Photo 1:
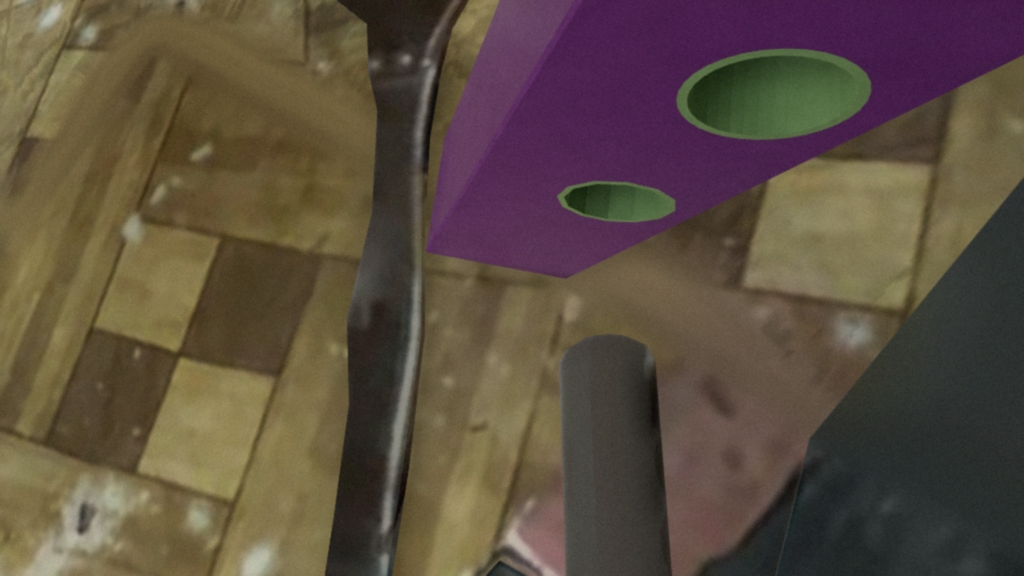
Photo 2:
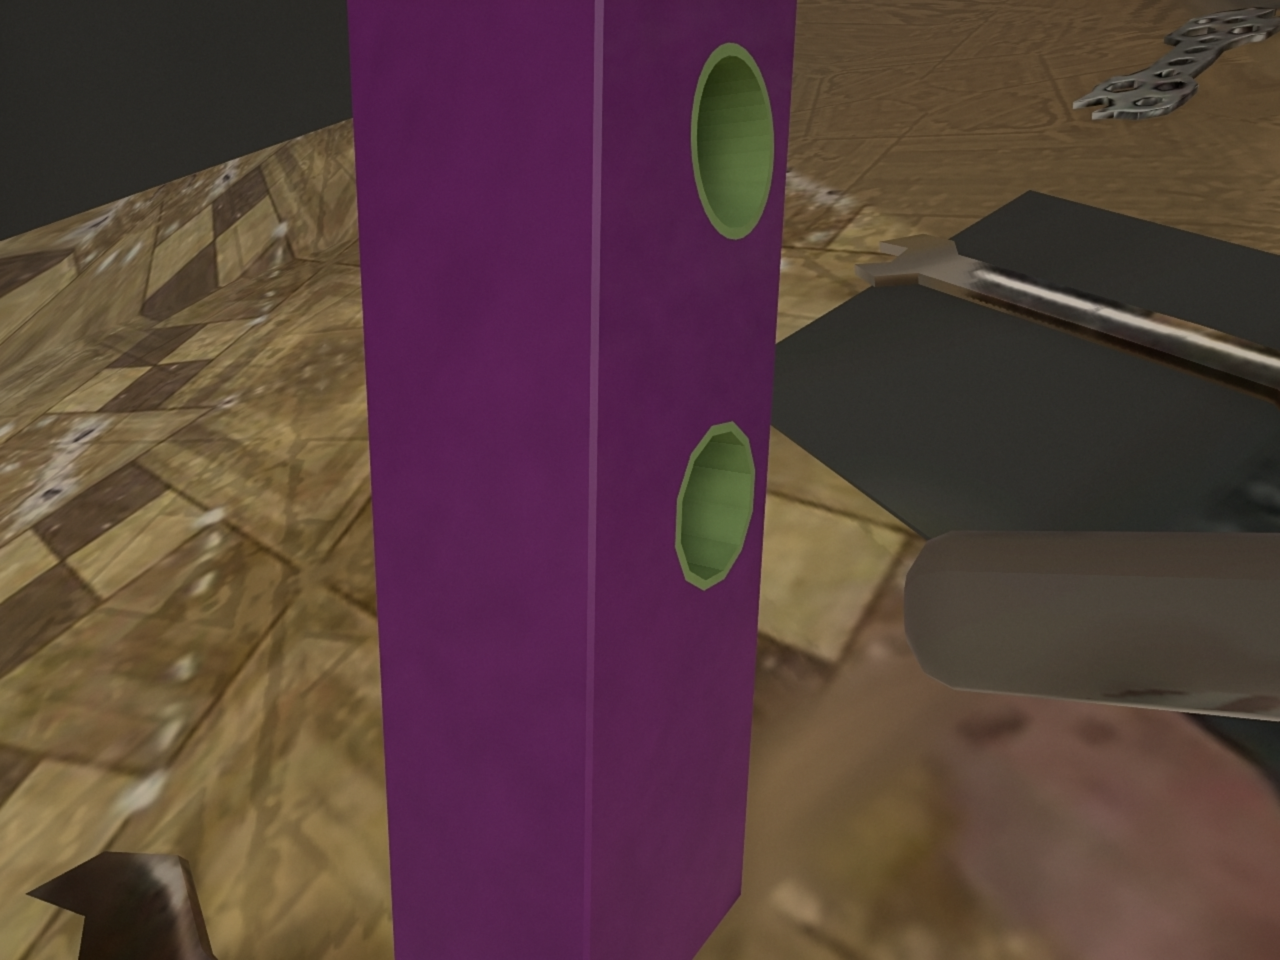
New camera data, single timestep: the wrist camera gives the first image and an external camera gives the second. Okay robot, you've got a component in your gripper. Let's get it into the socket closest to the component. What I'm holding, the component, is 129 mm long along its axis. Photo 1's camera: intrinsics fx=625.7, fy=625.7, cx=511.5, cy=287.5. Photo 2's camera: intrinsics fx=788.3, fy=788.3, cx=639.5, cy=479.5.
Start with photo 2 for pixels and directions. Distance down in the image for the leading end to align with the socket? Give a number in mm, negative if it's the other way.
-8.2
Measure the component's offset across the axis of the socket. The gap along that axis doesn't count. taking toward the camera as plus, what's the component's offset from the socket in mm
-8.1 mm
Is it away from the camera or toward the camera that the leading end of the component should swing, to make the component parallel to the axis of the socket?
away
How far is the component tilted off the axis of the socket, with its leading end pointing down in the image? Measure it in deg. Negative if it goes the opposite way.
9.3
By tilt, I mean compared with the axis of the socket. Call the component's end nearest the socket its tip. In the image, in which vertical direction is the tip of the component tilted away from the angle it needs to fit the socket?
Down
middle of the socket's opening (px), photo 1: (616, 203)
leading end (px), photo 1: (606, 335)
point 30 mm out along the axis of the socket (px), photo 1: (600, 353)
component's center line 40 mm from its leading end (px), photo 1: (616, 542)
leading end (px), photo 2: (903, 605)
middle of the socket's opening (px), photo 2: (718, 505)
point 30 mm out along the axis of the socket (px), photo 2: (943, 546)
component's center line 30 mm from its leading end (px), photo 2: (1183, 623)
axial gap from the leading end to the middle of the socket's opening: 25.0 mm
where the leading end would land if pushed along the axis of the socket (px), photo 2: (731, 567)
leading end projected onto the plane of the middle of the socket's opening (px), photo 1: (618, 221)
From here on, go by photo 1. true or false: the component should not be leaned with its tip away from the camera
true
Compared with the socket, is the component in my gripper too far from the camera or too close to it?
It's too far from the camera.
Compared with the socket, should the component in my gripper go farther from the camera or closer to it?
It should go closer to the camera.
